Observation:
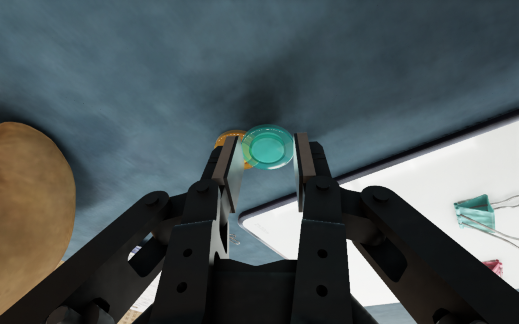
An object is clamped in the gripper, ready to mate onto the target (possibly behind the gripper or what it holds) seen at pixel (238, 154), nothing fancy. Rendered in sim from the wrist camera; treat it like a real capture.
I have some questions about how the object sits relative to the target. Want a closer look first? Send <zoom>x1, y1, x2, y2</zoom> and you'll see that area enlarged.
<zoom>160, 0, 360, 200</zoom>
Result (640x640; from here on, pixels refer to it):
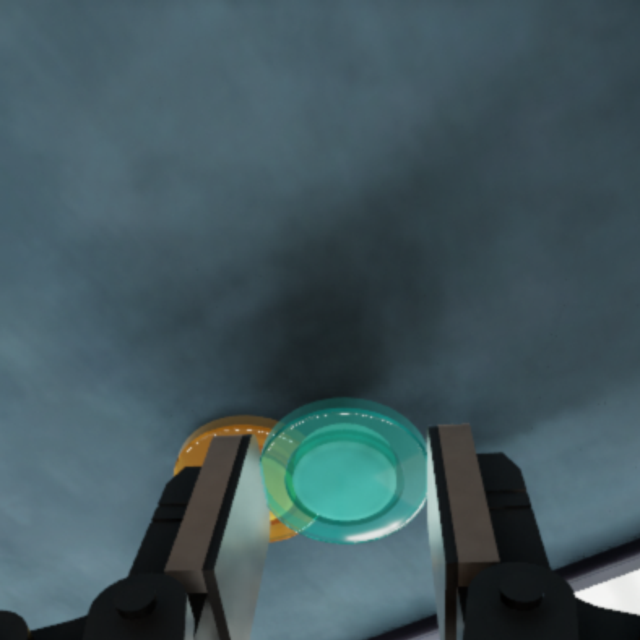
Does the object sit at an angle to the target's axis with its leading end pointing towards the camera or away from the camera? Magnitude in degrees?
Away, 1 degree
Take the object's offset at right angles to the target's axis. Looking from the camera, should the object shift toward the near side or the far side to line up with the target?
Far side
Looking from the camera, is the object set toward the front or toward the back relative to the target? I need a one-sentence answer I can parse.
It is set toward the front.
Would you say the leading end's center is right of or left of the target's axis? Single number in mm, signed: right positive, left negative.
+17.1
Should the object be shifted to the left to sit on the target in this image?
Yes
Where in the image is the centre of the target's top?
[250, 493]
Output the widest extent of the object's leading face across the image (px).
168 px
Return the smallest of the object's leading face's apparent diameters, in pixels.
132 px
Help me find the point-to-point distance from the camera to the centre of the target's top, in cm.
14.3 cm
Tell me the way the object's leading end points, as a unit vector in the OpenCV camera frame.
[0.05, -0.68, 0.73]
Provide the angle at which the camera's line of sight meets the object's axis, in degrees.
39 degrees
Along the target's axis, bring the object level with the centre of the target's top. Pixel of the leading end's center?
[345, 450]
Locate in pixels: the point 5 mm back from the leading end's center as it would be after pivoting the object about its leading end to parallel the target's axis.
[344, 482]
